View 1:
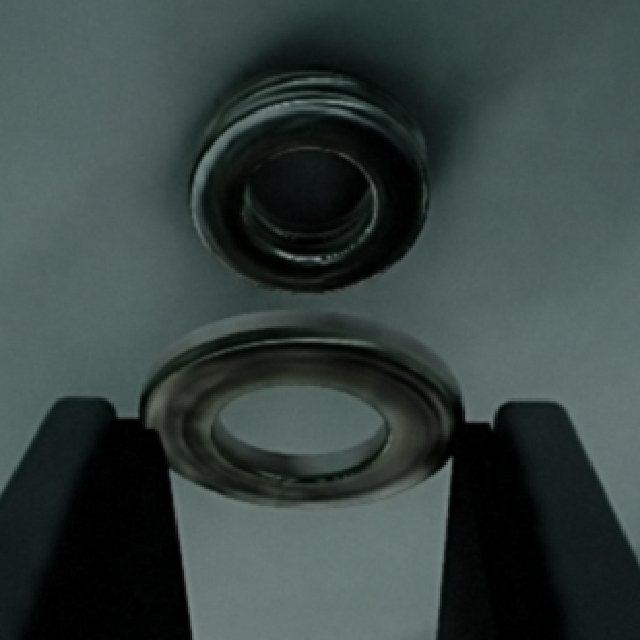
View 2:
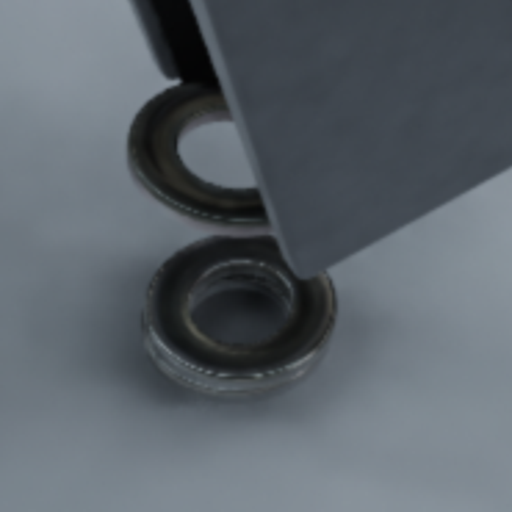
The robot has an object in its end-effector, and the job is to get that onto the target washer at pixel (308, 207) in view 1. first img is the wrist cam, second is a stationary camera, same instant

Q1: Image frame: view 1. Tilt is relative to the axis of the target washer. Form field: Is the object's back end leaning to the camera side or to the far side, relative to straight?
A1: The back end leans 7° to the far side.
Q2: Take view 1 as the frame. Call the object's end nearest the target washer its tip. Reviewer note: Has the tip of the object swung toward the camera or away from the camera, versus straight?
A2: The tip has swung 7° toward the camera.
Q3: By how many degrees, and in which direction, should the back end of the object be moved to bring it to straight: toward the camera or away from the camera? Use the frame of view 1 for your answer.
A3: 7°, toward the camera
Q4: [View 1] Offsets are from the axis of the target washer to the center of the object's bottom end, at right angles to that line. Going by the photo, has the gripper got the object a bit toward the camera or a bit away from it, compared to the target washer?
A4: A bit toward the camera, 0.7 mm.
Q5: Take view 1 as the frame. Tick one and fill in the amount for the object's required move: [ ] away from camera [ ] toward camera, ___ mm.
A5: Away from camera, 0.7 mm
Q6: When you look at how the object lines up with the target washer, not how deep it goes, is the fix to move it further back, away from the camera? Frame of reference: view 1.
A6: Yes
